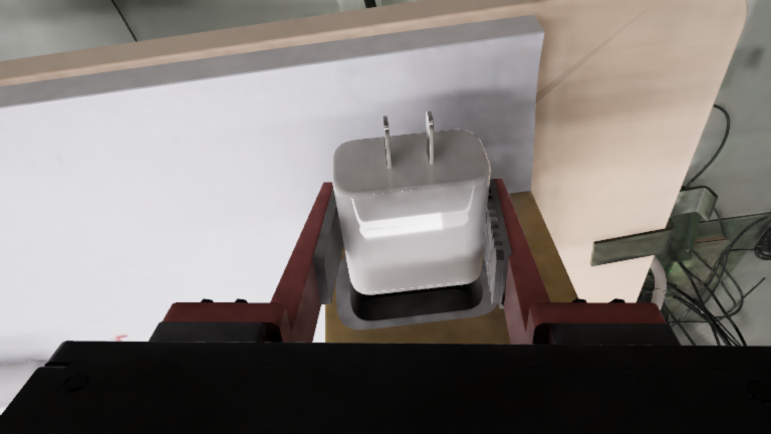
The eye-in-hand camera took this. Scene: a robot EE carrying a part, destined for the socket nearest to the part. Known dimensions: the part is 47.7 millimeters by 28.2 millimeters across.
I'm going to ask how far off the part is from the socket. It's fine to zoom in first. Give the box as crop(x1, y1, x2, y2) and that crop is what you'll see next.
crop(300, 70, 630, 400)
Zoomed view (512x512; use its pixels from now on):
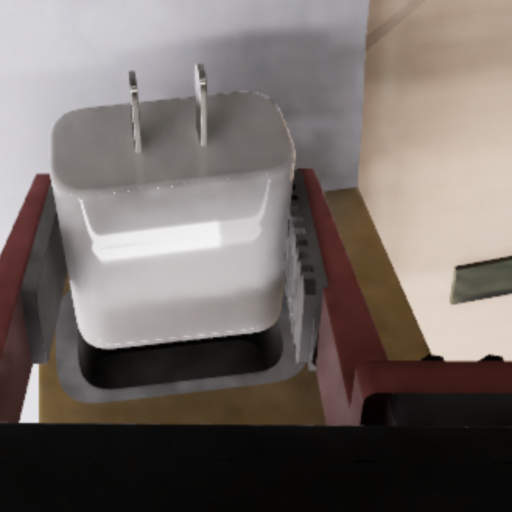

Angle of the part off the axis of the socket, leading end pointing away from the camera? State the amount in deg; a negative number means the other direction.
0

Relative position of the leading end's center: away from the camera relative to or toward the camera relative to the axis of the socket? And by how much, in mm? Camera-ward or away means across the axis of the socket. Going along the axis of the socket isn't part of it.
3.5 mm toward

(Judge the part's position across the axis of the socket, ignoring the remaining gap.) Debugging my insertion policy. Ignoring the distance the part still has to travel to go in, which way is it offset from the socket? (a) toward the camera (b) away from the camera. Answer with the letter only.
a

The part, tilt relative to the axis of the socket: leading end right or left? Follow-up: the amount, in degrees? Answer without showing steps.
1° left

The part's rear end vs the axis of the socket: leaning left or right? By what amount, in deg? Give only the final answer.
1° right

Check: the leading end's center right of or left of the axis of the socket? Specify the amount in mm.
0.2 mm right

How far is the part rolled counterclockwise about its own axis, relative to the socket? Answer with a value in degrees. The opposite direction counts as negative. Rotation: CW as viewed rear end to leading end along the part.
0

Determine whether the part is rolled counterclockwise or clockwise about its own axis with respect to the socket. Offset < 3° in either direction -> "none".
none

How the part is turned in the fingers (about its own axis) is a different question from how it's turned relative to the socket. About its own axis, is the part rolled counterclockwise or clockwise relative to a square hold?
Counterclockwise

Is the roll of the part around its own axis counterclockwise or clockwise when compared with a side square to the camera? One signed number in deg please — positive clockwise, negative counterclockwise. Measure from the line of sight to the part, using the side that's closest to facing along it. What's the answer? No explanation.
-5
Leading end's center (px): [176, 299]
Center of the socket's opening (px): [177, 329]
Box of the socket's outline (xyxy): [76, 275, 282, 389]
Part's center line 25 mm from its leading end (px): [172, 224]
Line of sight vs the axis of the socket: 39°
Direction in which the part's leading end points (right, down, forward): [0.07, 0.72, 0.69]
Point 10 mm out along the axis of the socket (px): [175, 303]
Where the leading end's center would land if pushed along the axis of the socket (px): [178, 339]
